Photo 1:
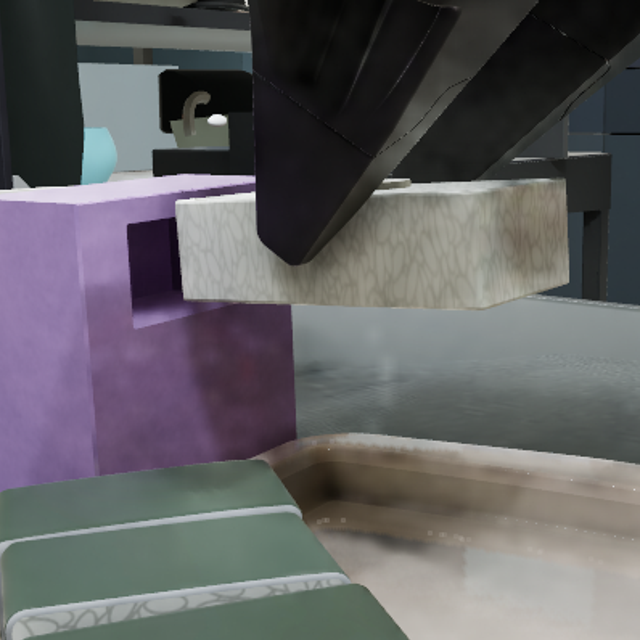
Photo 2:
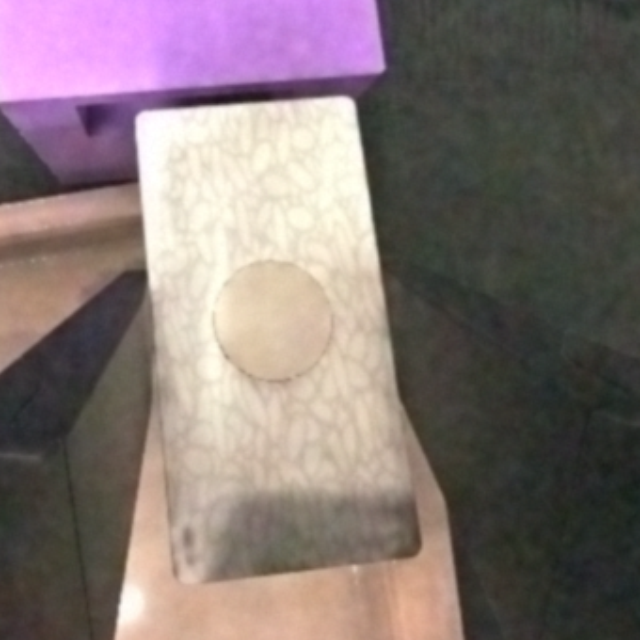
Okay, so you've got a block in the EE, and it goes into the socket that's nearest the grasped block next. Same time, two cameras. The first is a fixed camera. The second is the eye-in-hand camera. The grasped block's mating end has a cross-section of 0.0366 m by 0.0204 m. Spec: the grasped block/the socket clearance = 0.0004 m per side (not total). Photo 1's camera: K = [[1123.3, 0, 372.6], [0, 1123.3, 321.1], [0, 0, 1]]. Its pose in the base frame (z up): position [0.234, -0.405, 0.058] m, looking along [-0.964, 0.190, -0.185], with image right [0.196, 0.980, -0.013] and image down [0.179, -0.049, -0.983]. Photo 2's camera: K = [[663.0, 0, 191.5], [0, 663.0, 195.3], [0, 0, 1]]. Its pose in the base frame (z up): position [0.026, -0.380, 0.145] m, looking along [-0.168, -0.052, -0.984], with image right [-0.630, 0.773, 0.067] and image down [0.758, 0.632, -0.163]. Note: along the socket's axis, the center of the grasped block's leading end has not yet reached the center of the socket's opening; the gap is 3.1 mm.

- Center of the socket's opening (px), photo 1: (194, 264)
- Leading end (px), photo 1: (234, 242)
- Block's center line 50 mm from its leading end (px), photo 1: (432, 240)
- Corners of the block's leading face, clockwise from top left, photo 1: (170, 201), (283, 188), (290, 277), (179, 301)
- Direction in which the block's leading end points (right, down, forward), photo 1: [-0.82, -0.04, 0.57]
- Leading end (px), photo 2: (238, 121)
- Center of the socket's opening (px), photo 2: (183, 114)
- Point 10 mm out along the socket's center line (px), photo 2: (188, 168)
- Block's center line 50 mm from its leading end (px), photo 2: (271, 414)
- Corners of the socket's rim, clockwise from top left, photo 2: (74, 105), (295, 88), (274, 122), (88, 137)
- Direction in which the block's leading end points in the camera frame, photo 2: [-0.09, -0.97, 0.21]
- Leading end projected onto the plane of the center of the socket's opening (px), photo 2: (236, 105)
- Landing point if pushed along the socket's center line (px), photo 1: (223, 241)
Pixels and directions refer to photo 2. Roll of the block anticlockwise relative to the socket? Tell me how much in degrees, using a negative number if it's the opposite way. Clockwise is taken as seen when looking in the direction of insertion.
-1
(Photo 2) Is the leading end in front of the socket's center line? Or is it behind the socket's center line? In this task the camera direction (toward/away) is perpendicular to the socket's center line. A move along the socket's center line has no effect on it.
In front
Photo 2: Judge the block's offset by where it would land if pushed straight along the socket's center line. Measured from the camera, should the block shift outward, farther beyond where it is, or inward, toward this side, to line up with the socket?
Outward
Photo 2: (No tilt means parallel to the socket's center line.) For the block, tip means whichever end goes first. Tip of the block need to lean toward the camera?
Yes
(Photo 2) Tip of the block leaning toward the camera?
No
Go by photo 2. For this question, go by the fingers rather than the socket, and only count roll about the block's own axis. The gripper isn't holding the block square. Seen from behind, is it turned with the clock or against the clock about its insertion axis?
It's turned with the clock.
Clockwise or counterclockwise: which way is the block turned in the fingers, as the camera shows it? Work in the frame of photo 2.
clockwise
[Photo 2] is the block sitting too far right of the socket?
yes
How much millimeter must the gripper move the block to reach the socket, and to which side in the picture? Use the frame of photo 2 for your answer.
9.7 mm to the left
